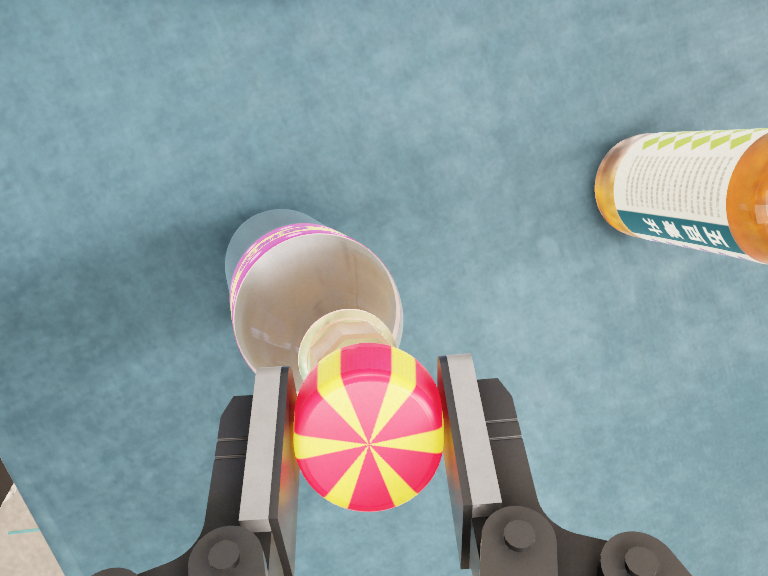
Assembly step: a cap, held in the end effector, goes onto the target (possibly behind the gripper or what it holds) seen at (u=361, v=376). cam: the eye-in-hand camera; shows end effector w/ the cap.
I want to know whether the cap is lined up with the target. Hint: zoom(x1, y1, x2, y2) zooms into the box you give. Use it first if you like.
zoom(240, 260, 510, 530)
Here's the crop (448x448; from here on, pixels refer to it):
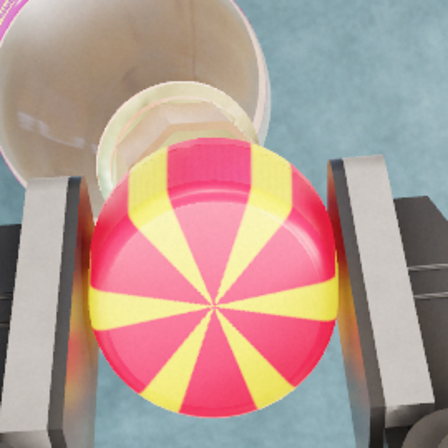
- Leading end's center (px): (213, 254)
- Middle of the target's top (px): (200, 192)
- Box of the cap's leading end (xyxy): [92, 136, 334, 367]
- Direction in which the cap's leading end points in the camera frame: [-0.02, -0.17, 0.98]
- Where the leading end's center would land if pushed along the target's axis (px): (154, 162)
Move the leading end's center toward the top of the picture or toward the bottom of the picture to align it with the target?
Down
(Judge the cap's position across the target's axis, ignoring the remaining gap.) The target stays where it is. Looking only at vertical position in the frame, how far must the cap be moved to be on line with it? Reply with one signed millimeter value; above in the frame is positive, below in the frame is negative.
-6 mm
